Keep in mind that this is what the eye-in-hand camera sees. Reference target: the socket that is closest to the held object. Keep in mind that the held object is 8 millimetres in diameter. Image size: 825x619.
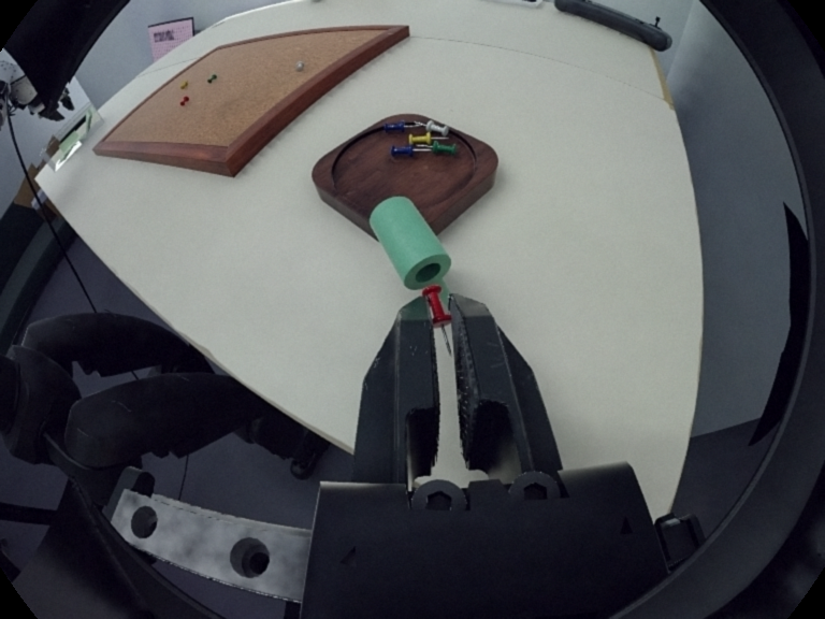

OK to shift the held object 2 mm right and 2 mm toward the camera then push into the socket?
No. Swing the held object's rear end 13.0° right and 2.6° toward the camera, pivoting on its leading end. Then make that move, and guide it straight in.
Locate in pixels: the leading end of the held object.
(431, 288)
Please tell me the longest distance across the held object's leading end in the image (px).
21 px
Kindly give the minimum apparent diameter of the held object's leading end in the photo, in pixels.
9 px
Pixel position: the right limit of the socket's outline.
(440, 265)
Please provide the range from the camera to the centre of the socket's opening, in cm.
11.0 cm
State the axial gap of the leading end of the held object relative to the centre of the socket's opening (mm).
5 mm
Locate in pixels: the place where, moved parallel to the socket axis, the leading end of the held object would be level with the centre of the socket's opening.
(424, 278)
